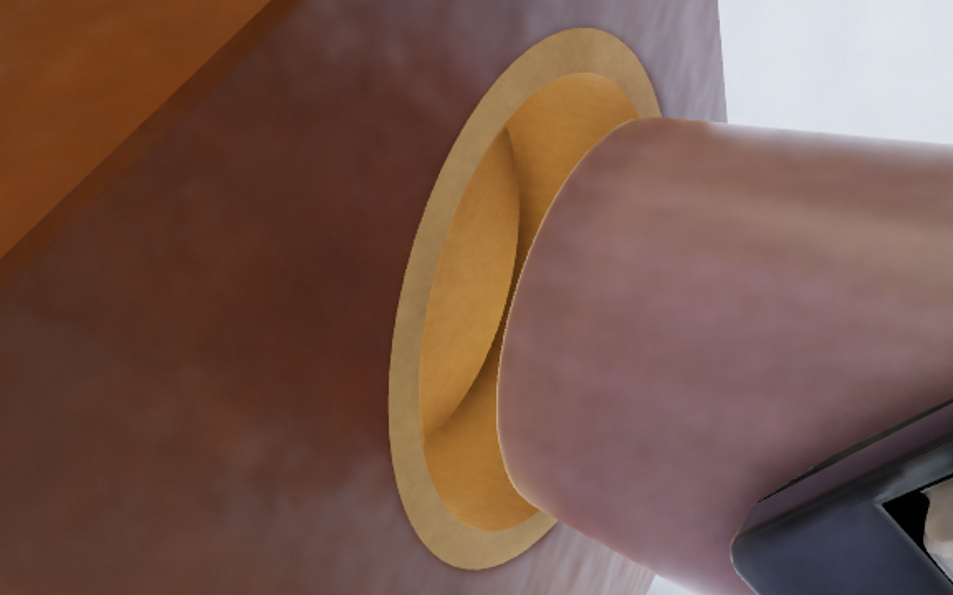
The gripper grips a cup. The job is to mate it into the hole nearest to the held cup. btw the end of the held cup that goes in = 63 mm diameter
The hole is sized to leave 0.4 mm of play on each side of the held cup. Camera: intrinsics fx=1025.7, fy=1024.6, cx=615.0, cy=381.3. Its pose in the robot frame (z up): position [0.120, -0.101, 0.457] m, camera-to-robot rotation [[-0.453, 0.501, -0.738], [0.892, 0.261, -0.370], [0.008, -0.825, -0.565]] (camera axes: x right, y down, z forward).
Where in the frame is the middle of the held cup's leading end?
x=595, y=314
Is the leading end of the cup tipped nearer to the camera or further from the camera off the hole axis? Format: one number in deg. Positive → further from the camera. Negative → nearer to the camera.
-1
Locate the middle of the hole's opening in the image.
x=557, y=310
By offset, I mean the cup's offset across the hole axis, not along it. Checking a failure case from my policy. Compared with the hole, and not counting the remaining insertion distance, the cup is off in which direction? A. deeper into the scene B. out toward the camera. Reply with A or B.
A
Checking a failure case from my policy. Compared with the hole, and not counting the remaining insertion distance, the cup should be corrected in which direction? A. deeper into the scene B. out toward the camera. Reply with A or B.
B
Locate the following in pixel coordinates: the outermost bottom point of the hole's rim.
x=498, y=532
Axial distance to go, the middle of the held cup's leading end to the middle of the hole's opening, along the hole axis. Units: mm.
2.8 mm
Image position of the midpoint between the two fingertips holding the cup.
x=854, y=440
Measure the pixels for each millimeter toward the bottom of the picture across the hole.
7.3
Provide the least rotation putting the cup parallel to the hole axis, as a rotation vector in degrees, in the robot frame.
[3, 0, 0]
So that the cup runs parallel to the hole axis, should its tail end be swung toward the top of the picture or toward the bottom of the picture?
up
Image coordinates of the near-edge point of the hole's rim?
x=433, y=278
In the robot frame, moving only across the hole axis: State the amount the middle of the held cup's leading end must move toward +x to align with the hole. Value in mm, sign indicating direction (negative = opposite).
6.0
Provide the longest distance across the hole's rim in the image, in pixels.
470
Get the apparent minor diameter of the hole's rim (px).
211
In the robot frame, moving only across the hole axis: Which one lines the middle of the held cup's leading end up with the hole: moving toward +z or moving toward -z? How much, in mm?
3.0 mm +z
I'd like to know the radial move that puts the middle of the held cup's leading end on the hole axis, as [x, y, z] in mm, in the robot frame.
[6.0, 0.0, 3.0]
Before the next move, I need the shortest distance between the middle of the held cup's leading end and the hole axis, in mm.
6.7
